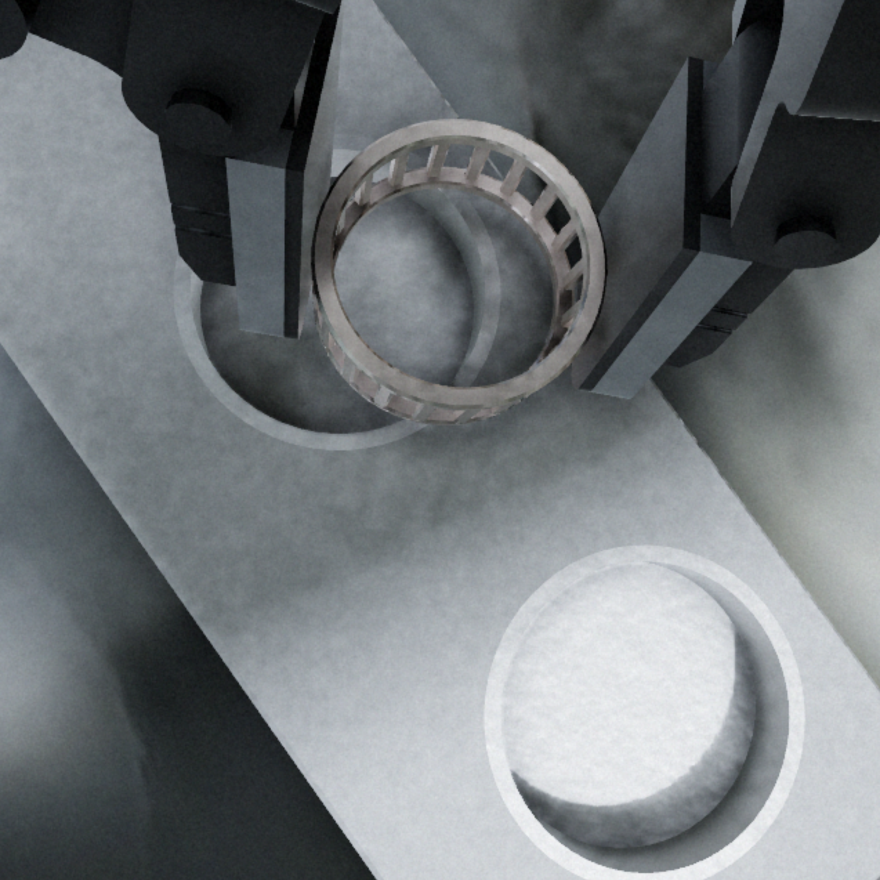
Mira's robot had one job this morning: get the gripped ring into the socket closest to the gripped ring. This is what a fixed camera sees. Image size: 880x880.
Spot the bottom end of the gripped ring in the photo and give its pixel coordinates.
[444, 296]
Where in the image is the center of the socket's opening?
[340, 288]
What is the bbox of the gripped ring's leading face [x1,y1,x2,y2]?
[312, 171, 570, 425]
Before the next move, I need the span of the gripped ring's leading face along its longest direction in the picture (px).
261 px
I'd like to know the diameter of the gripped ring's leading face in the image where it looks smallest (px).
250 px
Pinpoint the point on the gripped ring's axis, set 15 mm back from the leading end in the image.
[459, 266]
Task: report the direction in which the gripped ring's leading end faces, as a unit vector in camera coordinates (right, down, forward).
[-0.16, 0.16, 0.97]
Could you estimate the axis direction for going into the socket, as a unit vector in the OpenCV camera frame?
[-0.15, 0.17, 0.97]
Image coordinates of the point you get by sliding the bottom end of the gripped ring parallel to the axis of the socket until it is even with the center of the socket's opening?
[440, 303]
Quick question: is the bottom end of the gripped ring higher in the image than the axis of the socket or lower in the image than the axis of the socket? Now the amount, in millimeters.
lower, 1.5 mm
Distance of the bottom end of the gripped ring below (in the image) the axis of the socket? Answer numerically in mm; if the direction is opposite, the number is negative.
1.5
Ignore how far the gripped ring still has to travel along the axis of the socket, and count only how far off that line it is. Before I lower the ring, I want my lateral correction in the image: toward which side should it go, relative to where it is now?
The left.
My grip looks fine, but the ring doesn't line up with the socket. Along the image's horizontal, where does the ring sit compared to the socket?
To the right of it.
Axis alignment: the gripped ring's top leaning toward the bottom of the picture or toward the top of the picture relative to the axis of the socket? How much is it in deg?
down, 0.2 degrees
